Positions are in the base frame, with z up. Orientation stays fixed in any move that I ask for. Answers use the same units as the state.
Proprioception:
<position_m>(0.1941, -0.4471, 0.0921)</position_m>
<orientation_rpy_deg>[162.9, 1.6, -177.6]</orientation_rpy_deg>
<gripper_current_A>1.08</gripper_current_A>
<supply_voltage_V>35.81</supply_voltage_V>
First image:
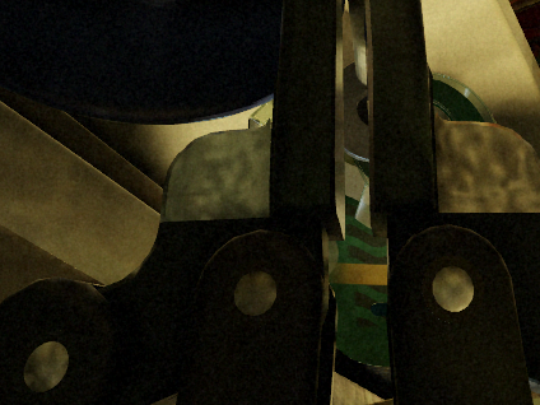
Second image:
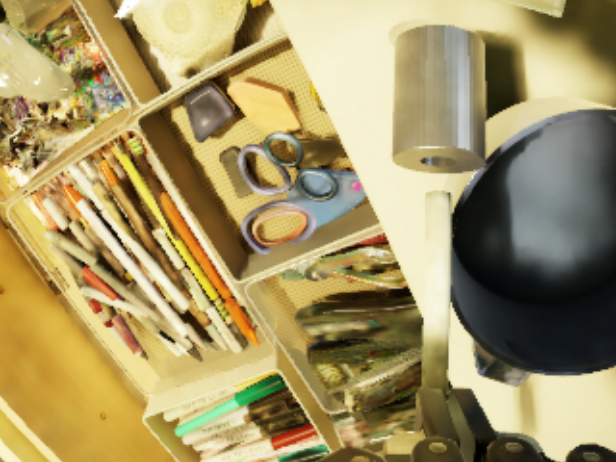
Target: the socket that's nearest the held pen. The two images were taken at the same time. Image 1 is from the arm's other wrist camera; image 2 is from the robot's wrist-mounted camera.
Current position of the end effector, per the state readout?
(0.1941, -0.4471, 0.0921)

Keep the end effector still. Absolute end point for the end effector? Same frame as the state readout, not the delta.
(0.1941, -0.4471, 0.0921)

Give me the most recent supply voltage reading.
35.81 V
